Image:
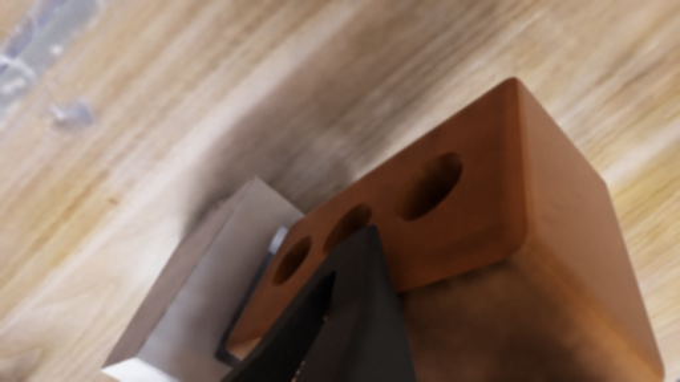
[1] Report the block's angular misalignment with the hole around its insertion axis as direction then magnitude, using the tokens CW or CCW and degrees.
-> CW 2
